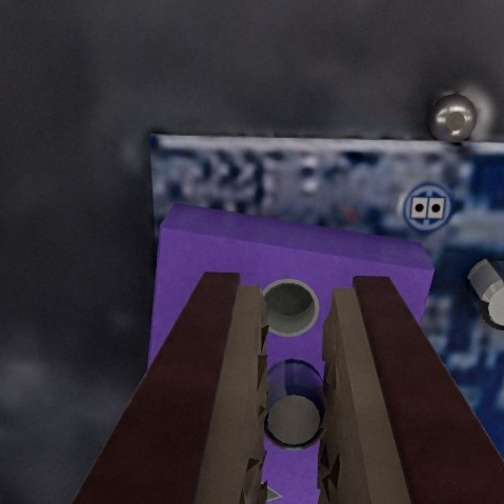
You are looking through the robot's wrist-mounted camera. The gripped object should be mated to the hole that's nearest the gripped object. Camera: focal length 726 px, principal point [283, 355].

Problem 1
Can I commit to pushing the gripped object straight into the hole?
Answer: Not yet. Swing the gripped object's tail end 11 deg further from the camera, pivoting on its leading end. Shift the gripped object 0.8 mm to the left and 1.7 mm further from the camera. Then slide it straight in.
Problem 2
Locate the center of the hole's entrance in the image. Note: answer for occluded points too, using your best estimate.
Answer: [288, 308]
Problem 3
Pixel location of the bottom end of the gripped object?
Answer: [292, 385]
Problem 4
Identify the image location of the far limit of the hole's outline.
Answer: [287, 333]
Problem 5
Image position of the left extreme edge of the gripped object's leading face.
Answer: [262, 385]
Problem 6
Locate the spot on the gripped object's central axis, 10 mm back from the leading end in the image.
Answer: [293, 416]
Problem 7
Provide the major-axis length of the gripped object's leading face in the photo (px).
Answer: 61 px
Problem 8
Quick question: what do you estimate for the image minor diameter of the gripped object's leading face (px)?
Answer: 58 px
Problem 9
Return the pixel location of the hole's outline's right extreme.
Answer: [315, 309]
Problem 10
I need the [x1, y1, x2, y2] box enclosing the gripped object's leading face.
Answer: [262, 356, 323, 414]
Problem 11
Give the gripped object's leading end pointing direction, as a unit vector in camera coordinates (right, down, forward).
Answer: [0.00, -0.24, 0.97]
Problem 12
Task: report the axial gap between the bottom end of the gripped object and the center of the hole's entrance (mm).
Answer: 26.4 mm
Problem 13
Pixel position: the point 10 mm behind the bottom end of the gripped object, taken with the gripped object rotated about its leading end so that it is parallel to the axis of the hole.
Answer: [291, 436]
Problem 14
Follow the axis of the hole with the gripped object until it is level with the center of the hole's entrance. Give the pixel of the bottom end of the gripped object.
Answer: [294, 296]
